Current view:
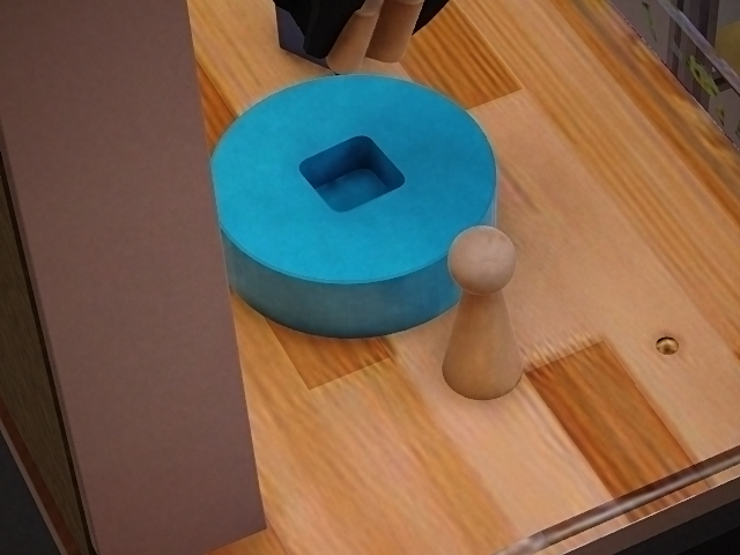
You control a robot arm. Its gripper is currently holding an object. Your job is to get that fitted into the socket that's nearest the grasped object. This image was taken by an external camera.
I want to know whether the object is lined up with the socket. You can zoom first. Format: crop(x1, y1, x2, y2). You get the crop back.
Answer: crop(120, 0, 480, 360)
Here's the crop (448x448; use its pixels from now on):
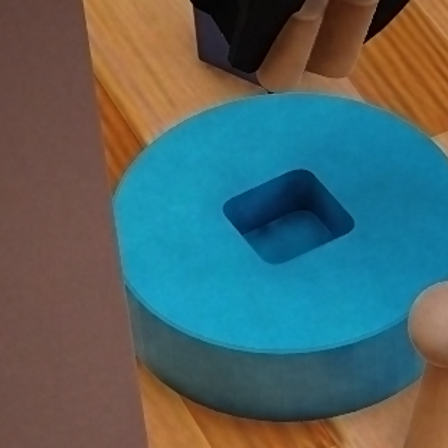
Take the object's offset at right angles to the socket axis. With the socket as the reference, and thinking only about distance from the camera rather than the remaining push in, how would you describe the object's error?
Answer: Further from the camera than the target
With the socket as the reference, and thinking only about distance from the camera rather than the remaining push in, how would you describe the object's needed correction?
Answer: Closer to the camera
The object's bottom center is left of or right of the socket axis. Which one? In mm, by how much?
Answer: 2.2 mm right
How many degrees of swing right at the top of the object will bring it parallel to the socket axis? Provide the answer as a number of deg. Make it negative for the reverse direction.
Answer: -17
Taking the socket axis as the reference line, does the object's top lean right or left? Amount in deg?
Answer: 17 deg right
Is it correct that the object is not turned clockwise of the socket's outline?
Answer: Yes
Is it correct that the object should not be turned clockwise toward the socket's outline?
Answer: No
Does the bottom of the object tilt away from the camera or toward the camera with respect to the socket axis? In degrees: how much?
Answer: 1 deg away
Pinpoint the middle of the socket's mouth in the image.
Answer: (288, 216)
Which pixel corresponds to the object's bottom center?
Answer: (286, 48)
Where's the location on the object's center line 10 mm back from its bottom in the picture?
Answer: (296, 18)
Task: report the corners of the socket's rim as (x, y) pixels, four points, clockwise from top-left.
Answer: (216, 205), (304, 163), (360, 227), (270, 270)
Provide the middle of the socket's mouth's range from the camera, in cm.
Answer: 71.9 cm
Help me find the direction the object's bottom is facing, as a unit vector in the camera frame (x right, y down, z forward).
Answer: [-0.25, 0.64, 0.73]
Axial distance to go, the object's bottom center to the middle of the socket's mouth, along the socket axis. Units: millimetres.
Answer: 52.6 mm
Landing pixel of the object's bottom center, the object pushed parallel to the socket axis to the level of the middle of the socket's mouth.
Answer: (295, 201)
